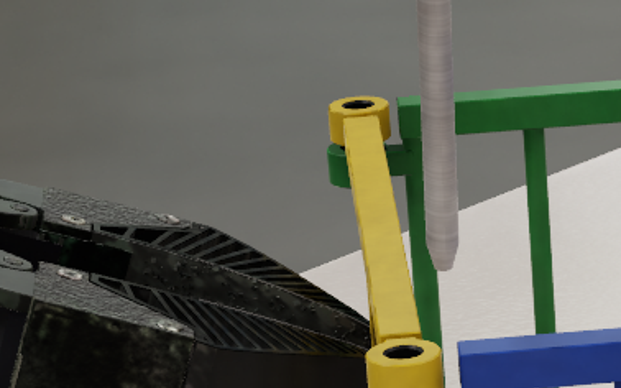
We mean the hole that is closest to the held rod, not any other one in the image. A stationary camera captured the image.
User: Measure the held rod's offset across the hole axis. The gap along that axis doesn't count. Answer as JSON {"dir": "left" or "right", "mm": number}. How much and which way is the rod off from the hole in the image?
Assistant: {"dir": "right", "mm": 8.5}
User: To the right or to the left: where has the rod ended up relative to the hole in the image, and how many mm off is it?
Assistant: To the right, 8.5 mm
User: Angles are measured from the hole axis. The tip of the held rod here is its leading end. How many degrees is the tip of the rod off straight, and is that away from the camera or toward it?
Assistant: 11°, away from the camera
